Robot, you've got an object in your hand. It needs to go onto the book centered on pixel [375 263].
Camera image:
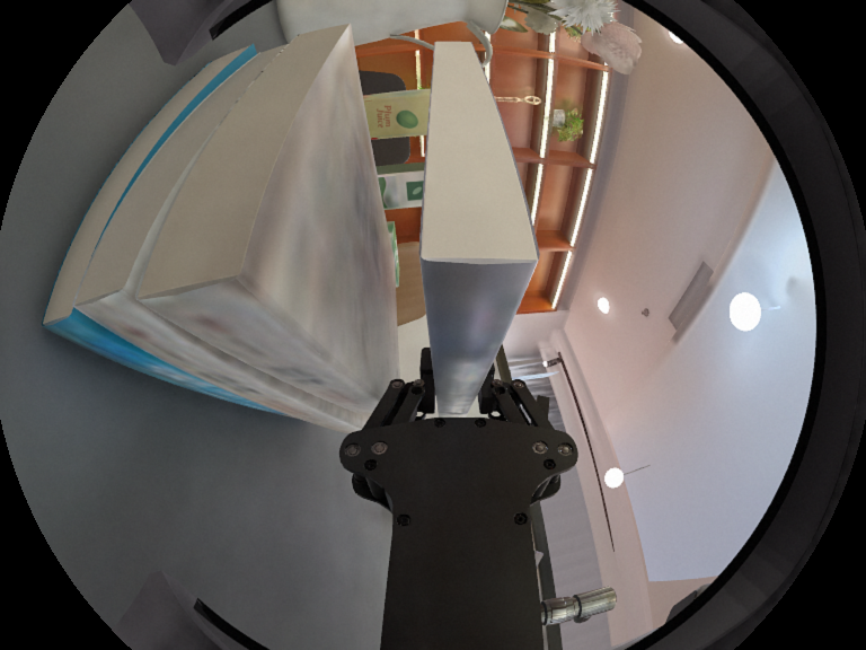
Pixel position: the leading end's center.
(437, 261)
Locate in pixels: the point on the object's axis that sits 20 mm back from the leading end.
(469, 261)
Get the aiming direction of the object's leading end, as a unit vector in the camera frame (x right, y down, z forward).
[-1.00, 0.00, 0.04]
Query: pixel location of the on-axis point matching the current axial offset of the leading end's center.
(439, 258)
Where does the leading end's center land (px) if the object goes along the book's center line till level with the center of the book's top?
(379, 266)
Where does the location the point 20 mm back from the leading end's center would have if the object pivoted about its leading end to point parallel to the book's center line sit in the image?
(469, 259)
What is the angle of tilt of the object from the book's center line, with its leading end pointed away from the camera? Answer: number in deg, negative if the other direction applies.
4.8
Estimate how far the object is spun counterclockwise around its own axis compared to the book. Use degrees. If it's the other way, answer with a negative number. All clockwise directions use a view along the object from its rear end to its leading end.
-3.5
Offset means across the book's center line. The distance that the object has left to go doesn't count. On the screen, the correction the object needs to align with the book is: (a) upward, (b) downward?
(a) upward
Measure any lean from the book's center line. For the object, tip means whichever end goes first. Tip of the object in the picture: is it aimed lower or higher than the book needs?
higher
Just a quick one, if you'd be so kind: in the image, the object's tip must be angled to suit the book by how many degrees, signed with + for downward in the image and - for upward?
+4.1°
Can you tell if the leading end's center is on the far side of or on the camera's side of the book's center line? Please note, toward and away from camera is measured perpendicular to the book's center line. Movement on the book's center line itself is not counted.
Far side
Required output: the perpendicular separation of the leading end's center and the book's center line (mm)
15.7 mm
